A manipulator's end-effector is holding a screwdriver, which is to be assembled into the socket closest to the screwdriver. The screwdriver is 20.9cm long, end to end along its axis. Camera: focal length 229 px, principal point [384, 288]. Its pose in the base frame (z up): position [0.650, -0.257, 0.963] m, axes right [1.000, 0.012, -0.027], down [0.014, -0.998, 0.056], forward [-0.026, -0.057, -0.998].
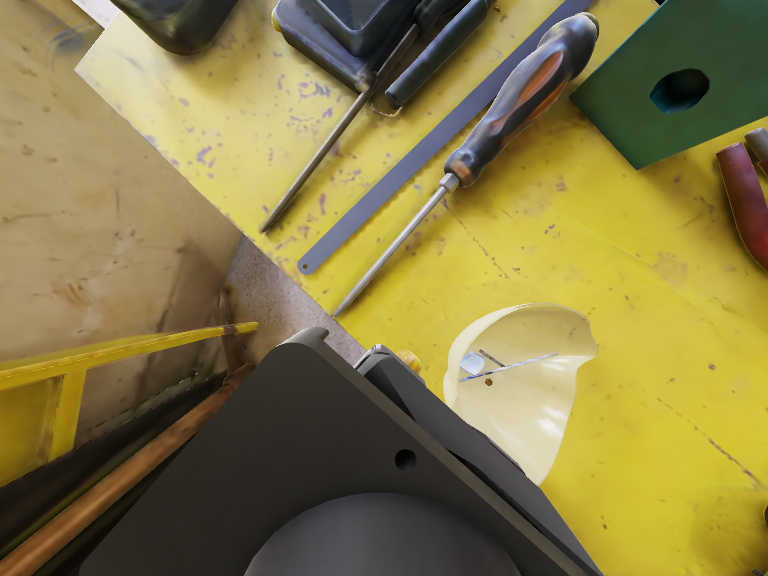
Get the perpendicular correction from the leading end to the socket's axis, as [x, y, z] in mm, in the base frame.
[-3.3, 3.3, -1.1]
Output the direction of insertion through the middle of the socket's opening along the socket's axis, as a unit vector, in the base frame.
[0.70, 0.71, 0.00]
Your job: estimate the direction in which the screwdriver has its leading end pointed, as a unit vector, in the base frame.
[0.65, 0.76, -0.01]
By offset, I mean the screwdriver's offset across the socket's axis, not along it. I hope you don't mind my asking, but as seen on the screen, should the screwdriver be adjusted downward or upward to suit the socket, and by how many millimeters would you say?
Upward, 5 mm
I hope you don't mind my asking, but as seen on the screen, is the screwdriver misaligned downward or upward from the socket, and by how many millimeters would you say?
Downward, 5 mm
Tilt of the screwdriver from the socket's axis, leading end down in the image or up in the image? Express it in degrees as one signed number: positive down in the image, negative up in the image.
-4
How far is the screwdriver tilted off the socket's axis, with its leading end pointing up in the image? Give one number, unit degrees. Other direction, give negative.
4
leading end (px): [414, 355]
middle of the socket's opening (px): [677, 92]
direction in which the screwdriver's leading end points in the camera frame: [0.66, -0.75, -0.05]
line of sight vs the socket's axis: 38°
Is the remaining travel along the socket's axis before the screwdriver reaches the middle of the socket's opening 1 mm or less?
no
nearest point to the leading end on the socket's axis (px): [408, 349]
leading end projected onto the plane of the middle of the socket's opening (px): [685, 97]
